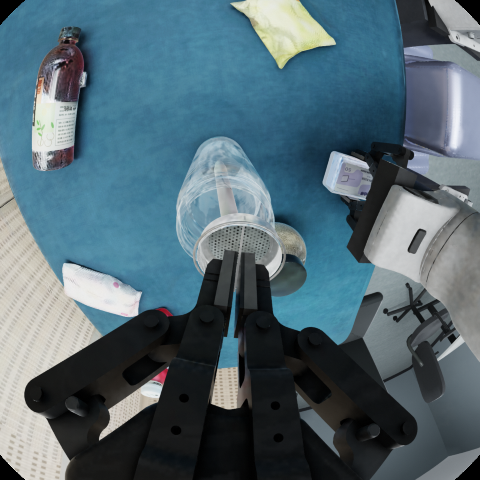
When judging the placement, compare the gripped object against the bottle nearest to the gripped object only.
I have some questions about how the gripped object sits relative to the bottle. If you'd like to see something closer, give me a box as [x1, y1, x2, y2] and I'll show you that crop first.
[130, 150, 310, 330]
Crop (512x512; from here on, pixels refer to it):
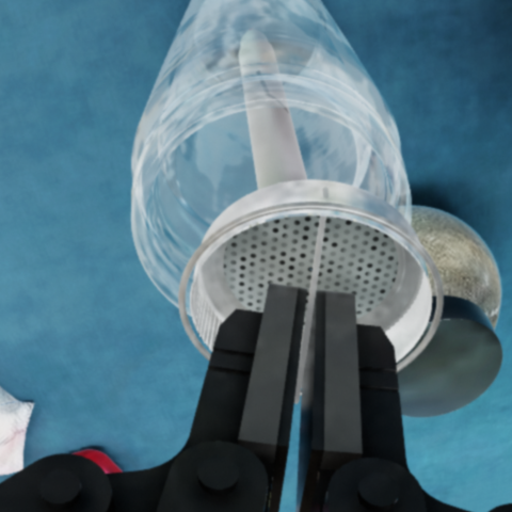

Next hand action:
Tilt the gripped object's back end 6 deg right and 5 deg towards the camera, pivoting on its leading end. Move the gripped object 6.6 mm left and 7.3 mm towards the camera. Then guide it straight in.

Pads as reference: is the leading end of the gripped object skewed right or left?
left
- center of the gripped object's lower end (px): [310, 267]
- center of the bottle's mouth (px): [273, 229]
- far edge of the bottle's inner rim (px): [288, 328]
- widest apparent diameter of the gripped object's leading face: 211 px
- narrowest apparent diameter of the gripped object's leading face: 162 px
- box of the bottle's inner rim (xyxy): [143, 107, 400, 328]
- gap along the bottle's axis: 5.1 mm
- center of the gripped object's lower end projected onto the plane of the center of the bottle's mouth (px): [308, 254]
